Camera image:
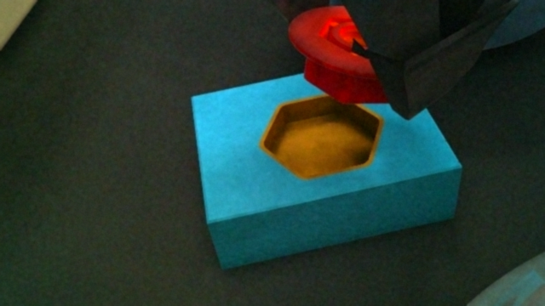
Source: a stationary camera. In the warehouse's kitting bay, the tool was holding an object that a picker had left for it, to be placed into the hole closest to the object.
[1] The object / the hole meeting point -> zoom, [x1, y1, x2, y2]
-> [170, 0, 460, 290]
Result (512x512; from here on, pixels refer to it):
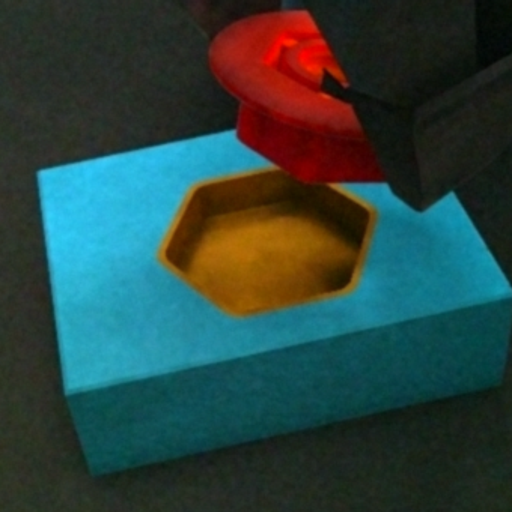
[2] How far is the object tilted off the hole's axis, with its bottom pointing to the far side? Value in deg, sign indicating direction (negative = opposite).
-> -8
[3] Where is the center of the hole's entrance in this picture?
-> (267, 234)
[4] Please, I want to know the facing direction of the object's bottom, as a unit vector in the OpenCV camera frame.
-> [-0.11, 0.79, 0.60]
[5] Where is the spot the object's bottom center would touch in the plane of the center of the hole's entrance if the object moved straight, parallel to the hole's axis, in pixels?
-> (327, 228)
